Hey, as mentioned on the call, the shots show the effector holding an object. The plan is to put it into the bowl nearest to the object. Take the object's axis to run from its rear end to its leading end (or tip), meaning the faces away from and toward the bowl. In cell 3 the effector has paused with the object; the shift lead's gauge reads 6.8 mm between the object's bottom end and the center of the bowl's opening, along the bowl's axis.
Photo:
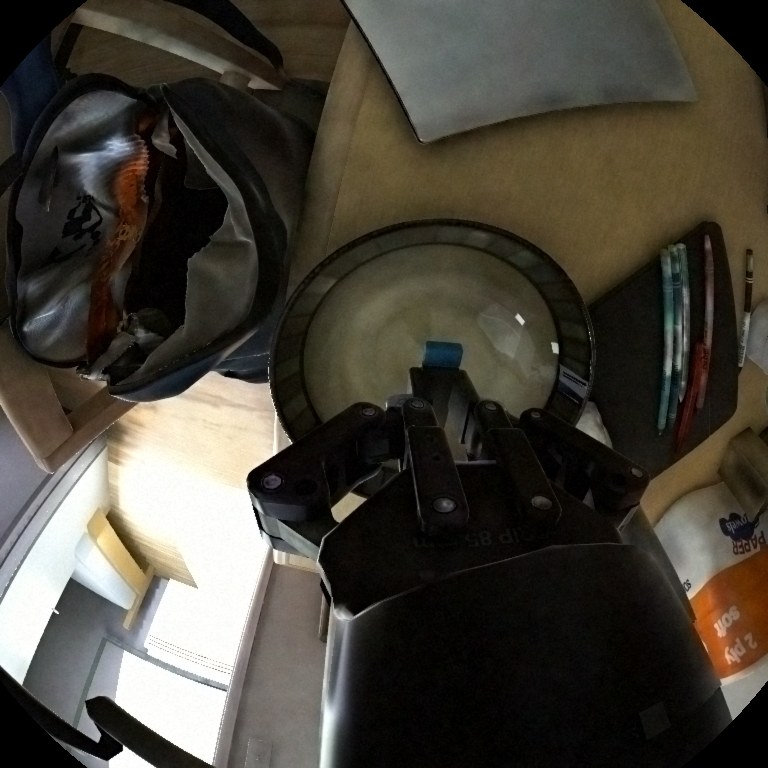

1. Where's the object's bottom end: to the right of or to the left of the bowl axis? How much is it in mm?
left, 2.6 mm
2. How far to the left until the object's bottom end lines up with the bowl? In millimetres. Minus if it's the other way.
-2.6
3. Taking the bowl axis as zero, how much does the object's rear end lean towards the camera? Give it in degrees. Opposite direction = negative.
-9
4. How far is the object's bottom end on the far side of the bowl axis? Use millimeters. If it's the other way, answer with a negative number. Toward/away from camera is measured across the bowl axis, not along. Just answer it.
-8.5
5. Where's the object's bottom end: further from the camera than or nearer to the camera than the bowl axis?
nearer
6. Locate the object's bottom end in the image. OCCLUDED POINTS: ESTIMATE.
(433, 396)
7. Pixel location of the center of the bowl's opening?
(438, 400)
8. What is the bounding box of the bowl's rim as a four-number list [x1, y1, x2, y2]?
[274, 227, 590, 505]
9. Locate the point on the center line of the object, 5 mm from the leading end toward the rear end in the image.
(433, 402)
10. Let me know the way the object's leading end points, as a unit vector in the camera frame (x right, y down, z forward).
[0.03, -0.64, 0.76]
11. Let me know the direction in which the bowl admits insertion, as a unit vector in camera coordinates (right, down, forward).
[0.04, -0.52, 0.85]
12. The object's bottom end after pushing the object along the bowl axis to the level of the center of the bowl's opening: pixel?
(432, 389)
